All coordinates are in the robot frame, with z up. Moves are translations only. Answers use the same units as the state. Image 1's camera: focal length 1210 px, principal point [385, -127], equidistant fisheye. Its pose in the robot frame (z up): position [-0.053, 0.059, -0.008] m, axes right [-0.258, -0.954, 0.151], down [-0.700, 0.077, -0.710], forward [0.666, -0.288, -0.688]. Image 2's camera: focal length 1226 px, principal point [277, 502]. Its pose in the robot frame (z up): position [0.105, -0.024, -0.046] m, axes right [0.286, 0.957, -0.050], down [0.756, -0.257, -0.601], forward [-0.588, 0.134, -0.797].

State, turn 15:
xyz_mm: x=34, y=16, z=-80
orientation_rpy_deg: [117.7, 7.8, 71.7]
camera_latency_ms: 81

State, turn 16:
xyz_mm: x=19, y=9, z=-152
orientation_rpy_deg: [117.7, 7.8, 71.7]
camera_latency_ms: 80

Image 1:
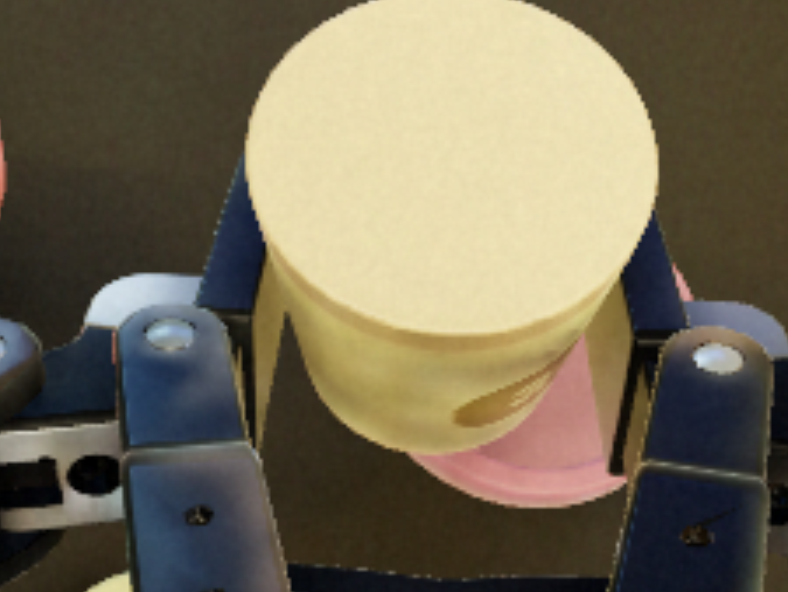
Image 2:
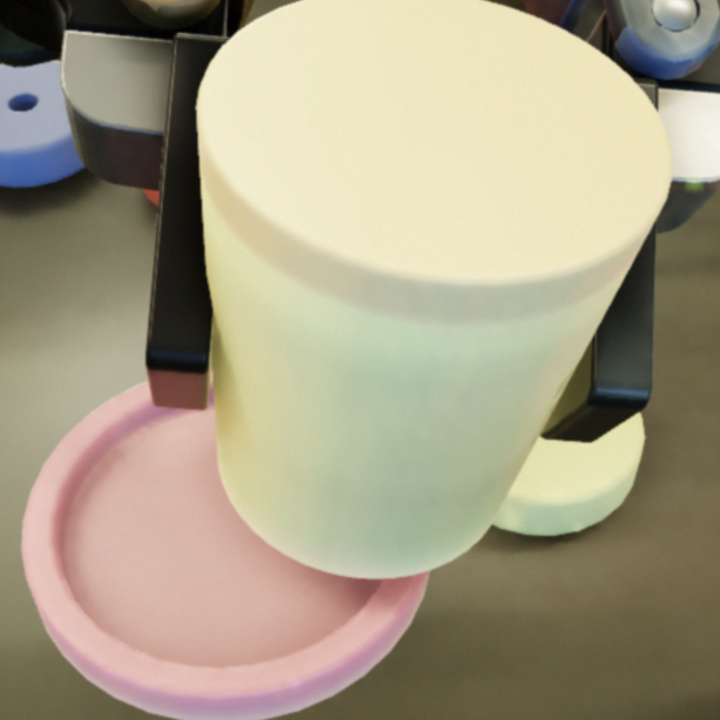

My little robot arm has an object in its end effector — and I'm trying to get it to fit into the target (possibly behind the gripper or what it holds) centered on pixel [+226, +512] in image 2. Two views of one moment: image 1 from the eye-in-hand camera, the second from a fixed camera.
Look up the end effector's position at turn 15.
x=34, y=16, z=-80
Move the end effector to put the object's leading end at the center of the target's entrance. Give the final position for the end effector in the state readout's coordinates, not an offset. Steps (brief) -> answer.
Now at x=19, y=9, z=-152
Move by x=-1, y=-18, z=-4
x: 19 - 1 = 18
y: 9 - 18 = -9
z: -152 - 4 = -156
Final answer: x=18, y=-9, z=-156
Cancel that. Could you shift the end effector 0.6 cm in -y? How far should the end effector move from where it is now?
x=0, y=-6, z=0
